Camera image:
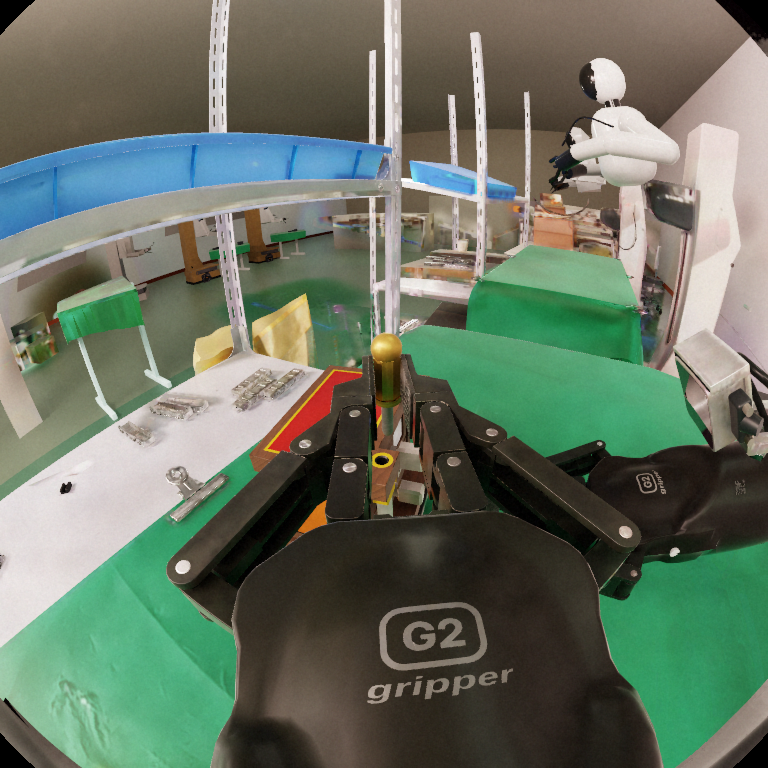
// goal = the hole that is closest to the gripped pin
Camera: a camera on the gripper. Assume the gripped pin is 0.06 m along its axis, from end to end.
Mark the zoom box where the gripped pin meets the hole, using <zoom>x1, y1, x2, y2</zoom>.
<zoom>330, 370, 450, 490</zoom>
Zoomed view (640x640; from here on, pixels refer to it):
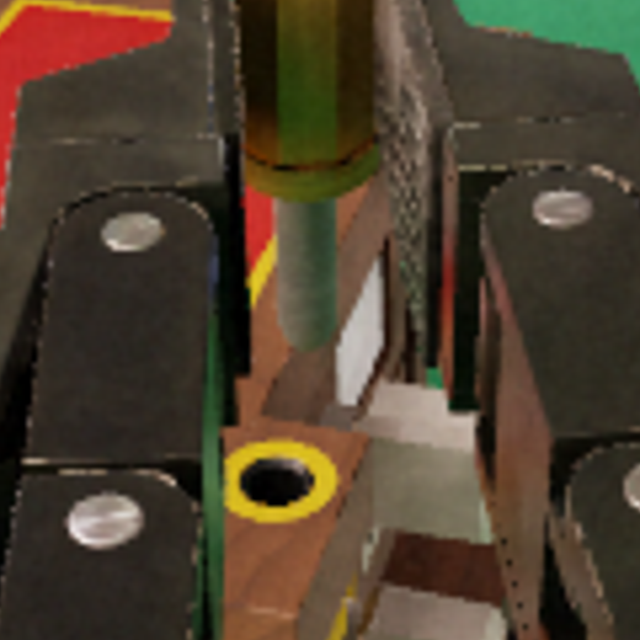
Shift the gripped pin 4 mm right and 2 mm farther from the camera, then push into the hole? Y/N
No. That move goes the wrong way. Swing the gripped pin's rear end 8° farther from the camera, pivoting on its lower end. Shift the gripped pin 4 mm left and 2 mm farther from the camera. Then guide it straight in.
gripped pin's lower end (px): (307, 337)
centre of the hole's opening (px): (275, 480)
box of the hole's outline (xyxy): [242, 458, 309, 503]
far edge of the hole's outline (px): (275, 457)
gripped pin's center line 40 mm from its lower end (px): (303, 11)
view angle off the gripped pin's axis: 44°
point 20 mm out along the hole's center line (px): (267, 332)
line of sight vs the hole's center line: 48°
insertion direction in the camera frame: [0.04, 0.87, 0.50]
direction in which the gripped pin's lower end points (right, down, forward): [0.02, 0.79, 0.61]
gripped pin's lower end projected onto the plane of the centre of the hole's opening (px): (313, 489)
